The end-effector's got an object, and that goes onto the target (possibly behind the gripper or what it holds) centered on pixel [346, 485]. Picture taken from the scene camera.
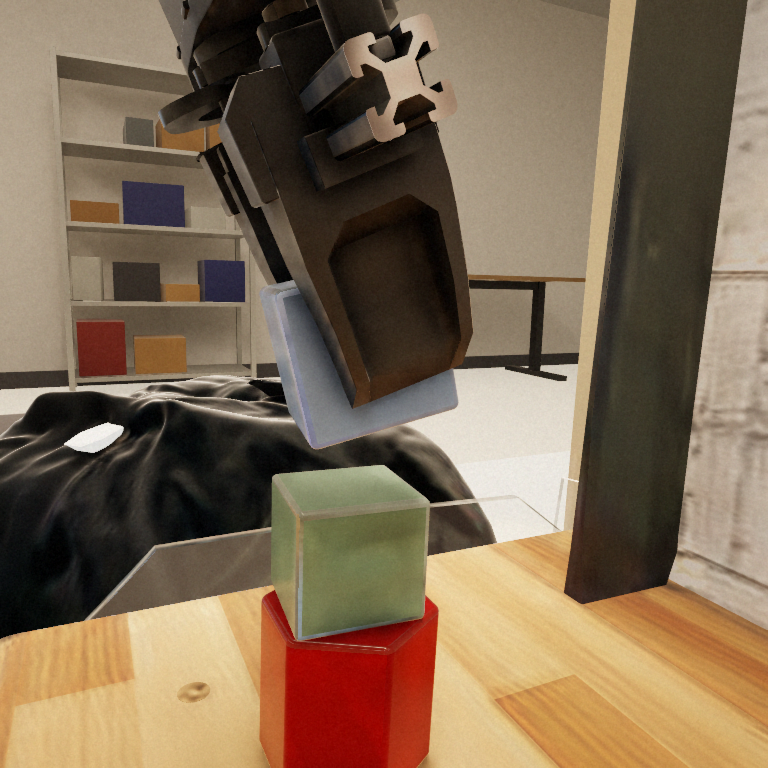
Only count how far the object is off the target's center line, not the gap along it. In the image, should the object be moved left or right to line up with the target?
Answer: Left
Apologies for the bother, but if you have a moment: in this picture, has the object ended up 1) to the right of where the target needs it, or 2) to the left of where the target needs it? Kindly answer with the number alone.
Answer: 1
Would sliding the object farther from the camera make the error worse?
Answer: No
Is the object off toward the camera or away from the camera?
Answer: toward the camera
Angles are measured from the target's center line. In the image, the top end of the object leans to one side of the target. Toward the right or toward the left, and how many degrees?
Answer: Toward the left, 13.3°
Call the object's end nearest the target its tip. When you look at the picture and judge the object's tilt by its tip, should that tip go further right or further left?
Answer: The tip should go further left.
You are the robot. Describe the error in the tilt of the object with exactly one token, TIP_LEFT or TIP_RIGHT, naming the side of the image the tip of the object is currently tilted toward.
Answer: TIP_RIGHT
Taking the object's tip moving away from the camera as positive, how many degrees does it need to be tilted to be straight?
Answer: -4.3°
